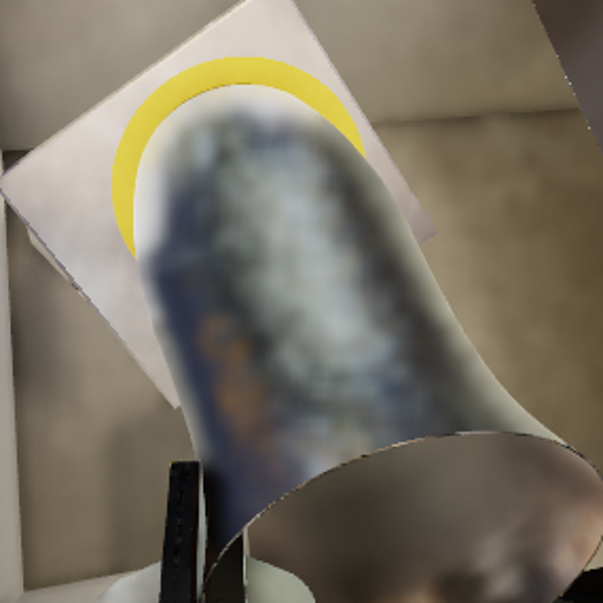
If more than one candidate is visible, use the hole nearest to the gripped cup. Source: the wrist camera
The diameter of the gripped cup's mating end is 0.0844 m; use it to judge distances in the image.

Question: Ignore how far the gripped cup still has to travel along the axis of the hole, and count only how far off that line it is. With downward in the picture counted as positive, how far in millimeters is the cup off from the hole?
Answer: -6.6 mm
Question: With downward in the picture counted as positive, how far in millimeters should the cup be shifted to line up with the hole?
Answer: +6.6 mm
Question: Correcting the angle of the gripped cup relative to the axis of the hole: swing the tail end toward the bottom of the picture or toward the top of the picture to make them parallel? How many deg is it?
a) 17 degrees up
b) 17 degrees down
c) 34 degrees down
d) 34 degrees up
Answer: a
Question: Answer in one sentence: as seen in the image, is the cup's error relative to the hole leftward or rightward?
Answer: Its error is leftward.
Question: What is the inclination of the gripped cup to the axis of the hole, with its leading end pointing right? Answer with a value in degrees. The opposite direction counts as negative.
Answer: -5
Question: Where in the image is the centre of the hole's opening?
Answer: [241, 188]
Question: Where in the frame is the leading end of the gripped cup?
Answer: [236, 179]
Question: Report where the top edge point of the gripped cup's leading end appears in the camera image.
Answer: [245, 83]
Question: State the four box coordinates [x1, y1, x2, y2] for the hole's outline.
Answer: [138, 83, 342, 284]
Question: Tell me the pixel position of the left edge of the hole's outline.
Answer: [137, 189]
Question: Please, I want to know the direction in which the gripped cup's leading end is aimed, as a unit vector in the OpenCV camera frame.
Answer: [-0.15, -0.51, 0.85]
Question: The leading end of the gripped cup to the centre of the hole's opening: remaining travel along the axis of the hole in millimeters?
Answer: Can't tell exactly from nearly end-on: probably 0 to 25 mm. A side view would settle it.
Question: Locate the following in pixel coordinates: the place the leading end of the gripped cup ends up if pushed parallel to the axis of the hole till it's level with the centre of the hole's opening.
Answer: [232, 172]
